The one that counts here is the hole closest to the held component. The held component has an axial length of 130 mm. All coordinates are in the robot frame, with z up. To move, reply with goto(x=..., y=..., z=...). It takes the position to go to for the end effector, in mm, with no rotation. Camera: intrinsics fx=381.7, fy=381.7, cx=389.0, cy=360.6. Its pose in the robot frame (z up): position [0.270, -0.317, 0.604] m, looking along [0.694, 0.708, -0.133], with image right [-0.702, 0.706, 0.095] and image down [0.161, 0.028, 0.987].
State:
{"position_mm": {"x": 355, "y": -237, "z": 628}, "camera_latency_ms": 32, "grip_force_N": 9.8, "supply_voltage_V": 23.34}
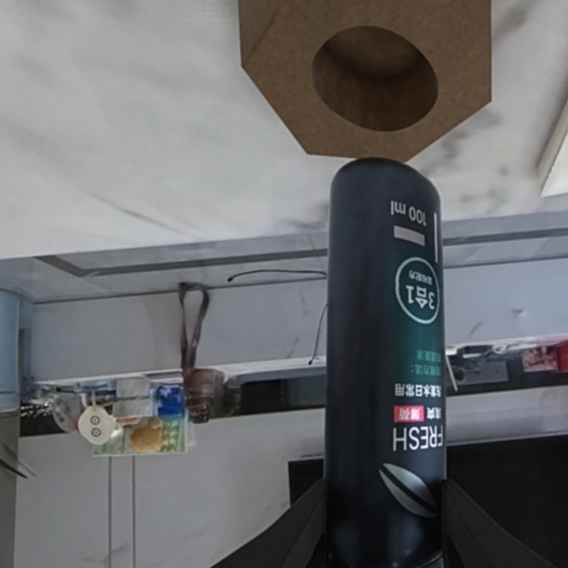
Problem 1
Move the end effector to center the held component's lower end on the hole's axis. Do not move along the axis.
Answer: goto(x=351, y=-241, z=628)
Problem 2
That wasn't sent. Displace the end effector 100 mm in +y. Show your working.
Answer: Now at {"x": 355, "y": -237, "z": 628}
Move by {"x": 0, "y": 100, "z": 0}
x: 355 + 0 = 355
y: -237 + 100 = -137
z: 628 + 0 = 628
Final answer: goto(x=355, y=-137, z=628)
